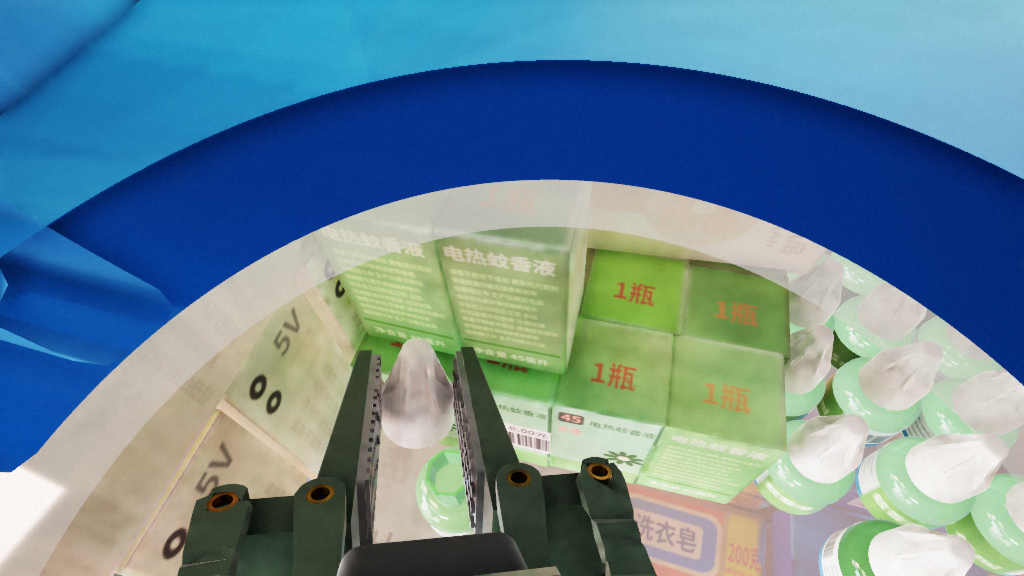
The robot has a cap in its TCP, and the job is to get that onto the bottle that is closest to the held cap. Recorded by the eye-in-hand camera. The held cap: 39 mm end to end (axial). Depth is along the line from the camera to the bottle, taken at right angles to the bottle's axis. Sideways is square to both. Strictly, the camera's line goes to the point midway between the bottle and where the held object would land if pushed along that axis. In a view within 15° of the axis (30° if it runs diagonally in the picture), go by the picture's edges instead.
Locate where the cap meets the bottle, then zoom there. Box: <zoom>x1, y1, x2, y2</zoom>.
<zoom>310, 326, 560, 576</zoom>
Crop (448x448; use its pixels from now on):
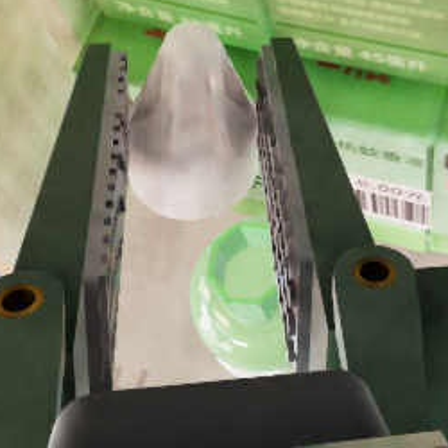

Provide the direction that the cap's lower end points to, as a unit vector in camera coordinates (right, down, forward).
[-0.10, 0.76, 0.64]

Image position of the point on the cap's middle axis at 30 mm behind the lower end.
(191, 70)

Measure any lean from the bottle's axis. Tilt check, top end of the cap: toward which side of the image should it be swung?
Left

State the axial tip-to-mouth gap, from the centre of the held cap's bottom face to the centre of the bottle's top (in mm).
50 mm

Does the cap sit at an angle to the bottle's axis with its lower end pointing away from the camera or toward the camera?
toward

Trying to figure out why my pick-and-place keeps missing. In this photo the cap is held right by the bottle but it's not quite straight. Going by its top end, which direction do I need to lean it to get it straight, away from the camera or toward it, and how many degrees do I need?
Toward the camera, 9°

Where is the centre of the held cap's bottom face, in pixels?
(193, 165)

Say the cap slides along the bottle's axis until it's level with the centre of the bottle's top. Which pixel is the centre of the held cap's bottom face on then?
(230, 237)

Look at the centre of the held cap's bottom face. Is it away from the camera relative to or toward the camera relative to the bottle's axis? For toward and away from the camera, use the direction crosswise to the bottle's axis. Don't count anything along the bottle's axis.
away

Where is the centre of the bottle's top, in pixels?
(249, 262)

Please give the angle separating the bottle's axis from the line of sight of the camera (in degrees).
18°

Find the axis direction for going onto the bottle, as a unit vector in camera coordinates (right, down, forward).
[0.05, 0.56, 0.82]

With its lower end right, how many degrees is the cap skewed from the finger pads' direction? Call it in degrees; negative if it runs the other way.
1
